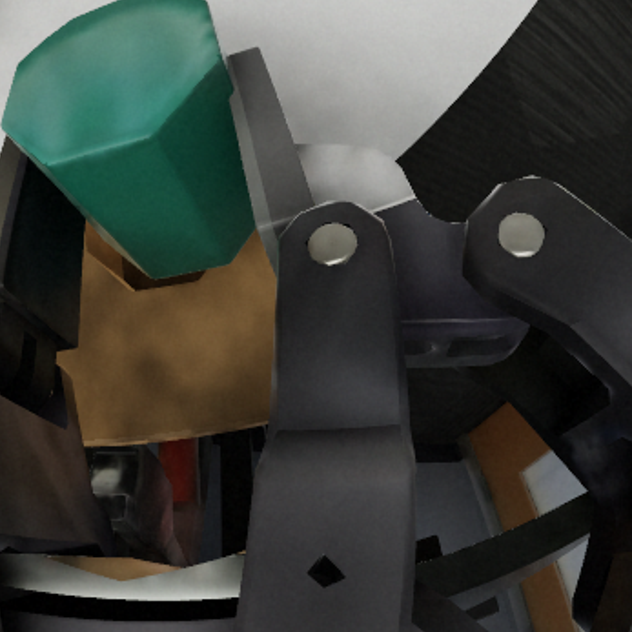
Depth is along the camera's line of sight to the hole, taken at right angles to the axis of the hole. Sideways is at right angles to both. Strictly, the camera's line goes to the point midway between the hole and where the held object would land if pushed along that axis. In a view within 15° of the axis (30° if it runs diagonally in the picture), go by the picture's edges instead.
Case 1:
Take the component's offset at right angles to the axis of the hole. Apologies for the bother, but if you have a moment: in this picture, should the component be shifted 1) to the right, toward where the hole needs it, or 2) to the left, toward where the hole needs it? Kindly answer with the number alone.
2
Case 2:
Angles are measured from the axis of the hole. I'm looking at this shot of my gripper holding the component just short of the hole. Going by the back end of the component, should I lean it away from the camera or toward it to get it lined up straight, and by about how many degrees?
Toward the camera, 7°
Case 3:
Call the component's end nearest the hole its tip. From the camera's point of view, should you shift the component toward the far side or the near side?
The far side
